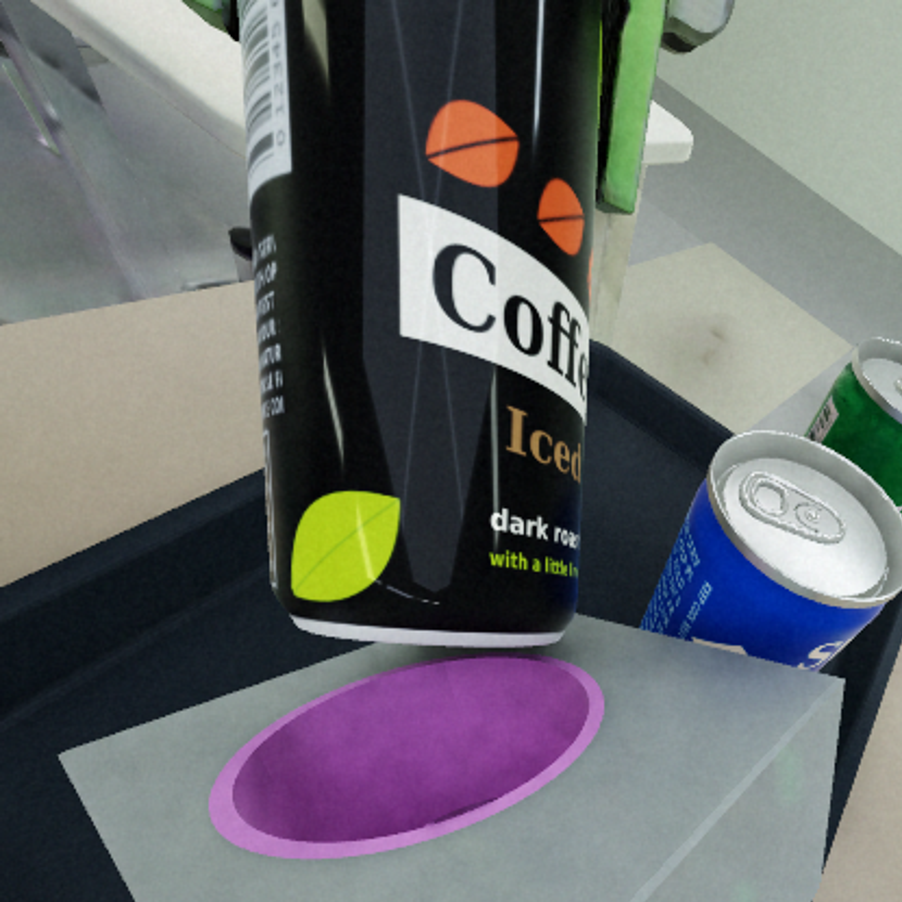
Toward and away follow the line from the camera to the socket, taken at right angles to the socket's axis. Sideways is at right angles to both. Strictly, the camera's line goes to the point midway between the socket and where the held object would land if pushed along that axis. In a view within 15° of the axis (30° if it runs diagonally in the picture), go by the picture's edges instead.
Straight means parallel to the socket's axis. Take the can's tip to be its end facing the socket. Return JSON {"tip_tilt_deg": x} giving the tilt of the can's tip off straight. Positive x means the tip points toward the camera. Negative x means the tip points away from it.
{"tip_tilt_deg": 14}

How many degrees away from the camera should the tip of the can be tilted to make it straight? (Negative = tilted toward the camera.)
14°

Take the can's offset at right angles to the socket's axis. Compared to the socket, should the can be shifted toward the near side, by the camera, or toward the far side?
Toward the near side, 20.4 mm.

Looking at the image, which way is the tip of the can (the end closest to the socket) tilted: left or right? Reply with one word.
left

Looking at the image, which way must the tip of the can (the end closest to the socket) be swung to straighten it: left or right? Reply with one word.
right

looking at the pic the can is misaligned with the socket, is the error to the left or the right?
to the right

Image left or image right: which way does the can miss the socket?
Image right
